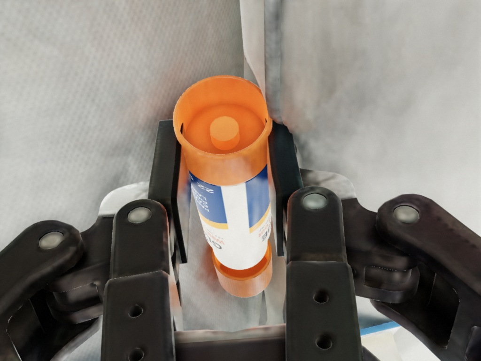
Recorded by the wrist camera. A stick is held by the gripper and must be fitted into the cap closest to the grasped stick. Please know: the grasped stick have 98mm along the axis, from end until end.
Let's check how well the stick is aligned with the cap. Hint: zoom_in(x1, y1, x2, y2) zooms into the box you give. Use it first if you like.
zoom_in(120, 110, 370, 360)
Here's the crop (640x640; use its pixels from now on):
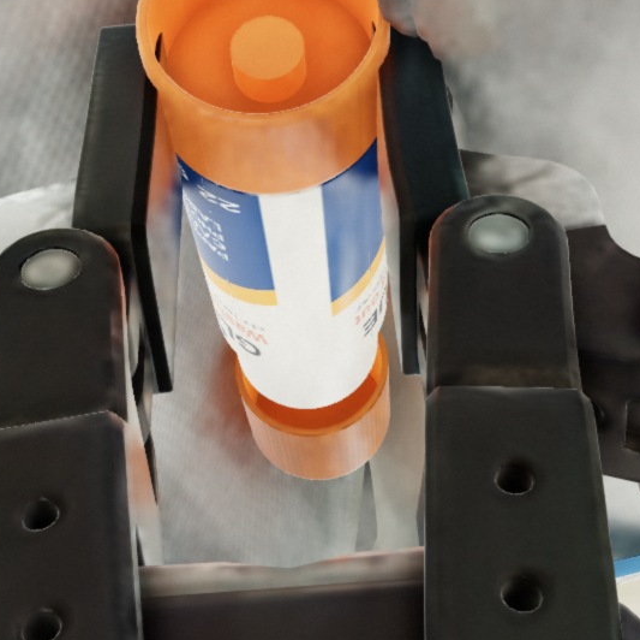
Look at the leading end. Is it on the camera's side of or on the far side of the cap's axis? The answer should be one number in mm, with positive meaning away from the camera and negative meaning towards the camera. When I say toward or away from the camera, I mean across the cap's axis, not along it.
-1.6
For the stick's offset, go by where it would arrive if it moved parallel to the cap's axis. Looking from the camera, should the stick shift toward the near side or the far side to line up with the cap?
Far side
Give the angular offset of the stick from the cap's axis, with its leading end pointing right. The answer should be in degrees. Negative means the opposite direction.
-1
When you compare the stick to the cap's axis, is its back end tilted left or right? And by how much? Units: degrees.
Right, 1°
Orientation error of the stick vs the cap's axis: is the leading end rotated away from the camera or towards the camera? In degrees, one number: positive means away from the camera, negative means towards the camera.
4
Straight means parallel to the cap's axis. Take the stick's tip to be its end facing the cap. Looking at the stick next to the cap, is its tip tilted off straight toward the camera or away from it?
Its tip is tilted off away from the camera.
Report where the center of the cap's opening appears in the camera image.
(311, 362)
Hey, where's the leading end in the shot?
(306, 340)
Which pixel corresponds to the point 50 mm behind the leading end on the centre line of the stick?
(289, 211)
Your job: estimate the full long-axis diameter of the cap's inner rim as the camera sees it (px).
140 px
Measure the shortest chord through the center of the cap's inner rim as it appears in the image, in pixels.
129 px
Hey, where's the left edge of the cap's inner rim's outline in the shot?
(241, 374)
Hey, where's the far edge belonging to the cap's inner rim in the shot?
(301, 300)
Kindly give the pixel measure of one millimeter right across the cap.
5.7
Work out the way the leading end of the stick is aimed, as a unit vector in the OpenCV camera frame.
[0.05, 0.45, 0.89]
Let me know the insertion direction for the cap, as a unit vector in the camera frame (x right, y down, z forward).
[0.07, 0.51, 0.86]
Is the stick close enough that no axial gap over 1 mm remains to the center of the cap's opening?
No
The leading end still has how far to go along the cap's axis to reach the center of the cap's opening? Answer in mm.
12.7 mm
